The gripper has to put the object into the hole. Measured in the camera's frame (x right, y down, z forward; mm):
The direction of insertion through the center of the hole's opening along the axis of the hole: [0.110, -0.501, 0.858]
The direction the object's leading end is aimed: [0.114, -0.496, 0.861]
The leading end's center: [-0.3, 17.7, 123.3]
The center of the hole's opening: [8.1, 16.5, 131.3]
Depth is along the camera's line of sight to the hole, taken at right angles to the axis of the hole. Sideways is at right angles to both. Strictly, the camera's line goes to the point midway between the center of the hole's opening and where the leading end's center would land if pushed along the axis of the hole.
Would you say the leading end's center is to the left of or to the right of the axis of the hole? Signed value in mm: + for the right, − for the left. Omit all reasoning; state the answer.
-7.8

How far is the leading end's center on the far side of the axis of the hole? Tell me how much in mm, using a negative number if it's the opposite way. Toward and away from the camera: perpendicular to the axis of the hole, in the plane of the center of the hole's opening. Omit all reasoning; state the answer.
-2.3

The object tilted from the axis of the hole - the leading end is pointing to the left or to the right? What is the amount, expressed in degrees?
0°

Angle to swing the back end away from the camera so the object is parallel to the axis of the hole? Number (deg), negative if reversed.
0
